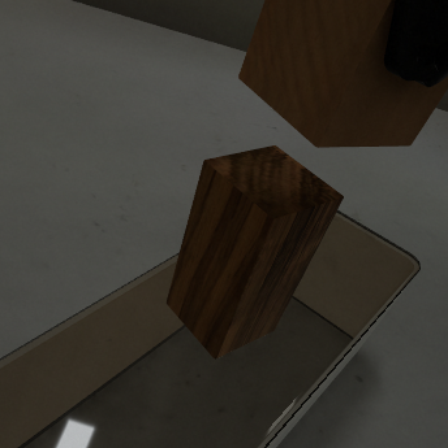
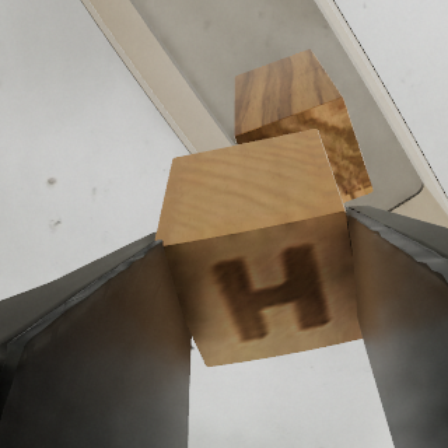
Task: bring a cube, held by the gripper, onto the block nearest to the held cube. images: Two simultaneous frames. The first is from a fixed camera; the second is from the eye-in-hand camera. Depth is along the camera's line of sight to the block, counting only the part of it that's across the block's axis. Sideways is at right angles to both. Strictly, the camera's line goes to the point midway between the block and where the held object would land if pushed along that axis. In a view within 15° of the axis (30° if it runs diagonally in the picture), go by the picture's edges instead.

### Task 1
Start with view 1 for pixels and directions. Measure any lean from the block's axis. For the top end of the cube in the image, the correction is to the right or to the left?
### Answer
left
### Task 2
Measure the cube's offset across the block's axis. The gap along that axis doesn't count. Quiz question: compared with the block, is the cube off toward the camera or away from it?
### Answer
Toward it
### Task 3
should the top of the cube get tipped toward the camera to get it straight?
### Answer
yes
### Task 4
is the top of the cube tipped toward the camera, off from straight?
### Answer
no
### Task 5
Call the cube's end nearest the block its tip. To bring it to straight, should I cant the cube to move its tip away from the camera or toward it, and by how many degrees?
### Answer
Tip away from the camera, 2.1°
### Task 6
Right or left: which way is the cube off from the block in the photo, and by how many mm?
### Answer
Right, 5.0 mm
